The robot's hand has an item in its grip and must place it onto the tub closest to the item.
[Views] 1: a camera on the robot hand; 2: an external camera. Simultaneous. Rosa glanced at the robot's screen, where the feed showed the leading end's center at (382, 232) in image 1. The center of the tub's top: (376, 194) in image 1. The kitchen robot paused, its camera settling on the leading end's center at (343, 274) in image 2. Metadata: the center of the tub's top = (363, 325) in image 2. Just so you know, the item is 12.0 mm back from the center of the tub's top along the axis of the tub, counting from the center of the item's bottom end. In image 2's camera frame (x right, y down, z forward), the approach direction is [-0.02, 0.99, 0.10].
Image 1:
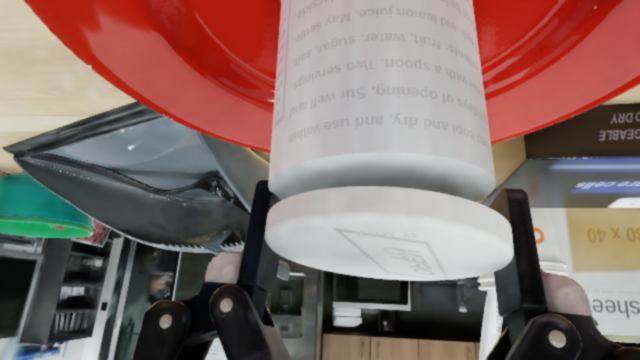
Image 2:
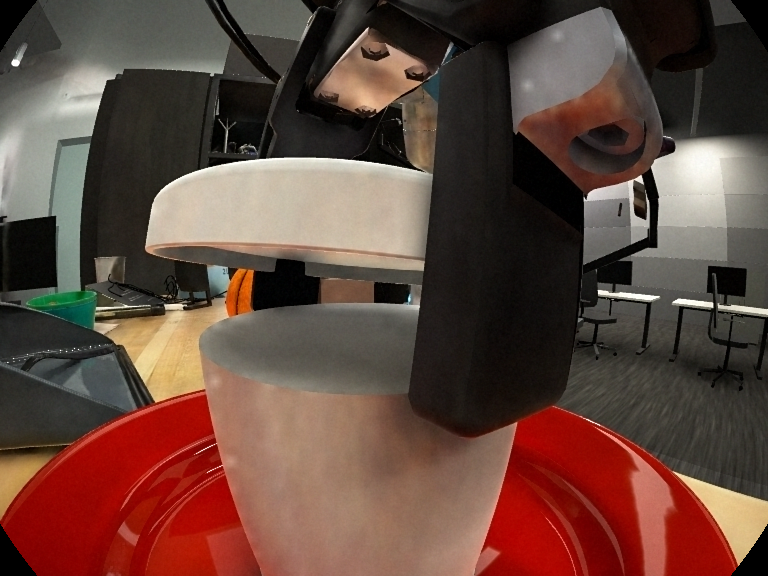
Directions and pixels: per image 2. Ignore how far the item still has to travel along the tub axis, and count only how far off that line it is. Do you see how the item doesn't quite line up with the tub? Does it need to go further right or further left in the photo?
It needs to go further right.
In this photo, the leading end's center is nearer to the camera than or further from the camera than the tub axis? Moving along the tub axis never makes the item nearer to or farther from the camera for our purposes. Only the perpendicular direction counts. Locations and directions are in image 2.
nearer
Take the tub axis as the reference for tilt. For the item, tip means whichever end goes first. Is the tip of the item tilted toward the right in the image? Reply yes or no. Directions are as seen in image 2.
no
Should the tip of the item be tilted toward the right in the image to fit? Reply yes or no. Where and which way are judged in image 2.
yes
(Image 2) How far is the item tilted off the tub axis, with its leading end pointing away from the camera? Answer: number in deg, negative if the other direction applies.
-6
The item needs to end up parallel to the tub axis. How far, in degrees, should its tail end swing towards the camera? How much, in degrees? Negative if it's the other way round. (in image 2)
6
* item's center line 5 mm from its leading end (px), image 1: (381, 246)
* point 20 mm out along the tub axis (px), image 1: (377, 253)
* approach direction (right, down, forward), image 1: [0.03, -0.95, 0.31]
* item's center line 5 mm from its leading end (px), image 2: (346, 251)
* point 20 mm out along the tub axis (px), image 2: (364, 238)
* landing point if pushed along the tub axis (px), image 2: (343, 330)
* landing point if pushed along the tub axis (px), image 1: (381, 198)
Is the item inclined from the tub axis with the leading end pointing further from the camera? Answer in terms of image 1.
yes
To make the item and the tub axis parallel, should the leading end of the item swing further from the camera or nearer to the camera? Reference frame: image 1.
nearer
